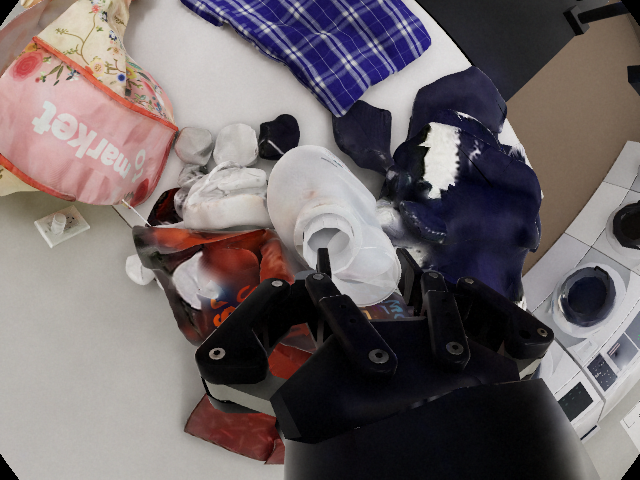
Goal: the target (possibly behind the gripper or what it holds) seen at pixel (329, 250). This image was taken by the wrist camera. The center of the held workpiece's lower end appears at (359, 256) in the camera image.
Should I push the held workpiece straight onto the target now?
Not yet. Tilt the held workpiece's tail end 6° to the near side, pivoting on its leading end. Move the held workpiece 19 mm left. Then slide it straight on.
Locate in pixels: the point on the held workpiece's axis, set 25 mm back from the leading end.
(365, 277)
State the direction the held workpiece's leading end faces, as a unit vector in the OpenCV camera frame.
[-0.02, -0.45, 0.89]
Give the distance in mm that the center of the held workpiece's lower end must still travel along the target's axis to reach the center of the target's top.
22 mm
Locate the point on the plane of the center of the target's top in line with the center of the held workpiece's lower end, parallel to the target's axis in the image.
(355, 244)
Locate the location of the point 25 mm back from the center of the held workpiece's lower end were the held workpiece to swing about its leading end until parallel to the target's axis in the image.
(365, 274)
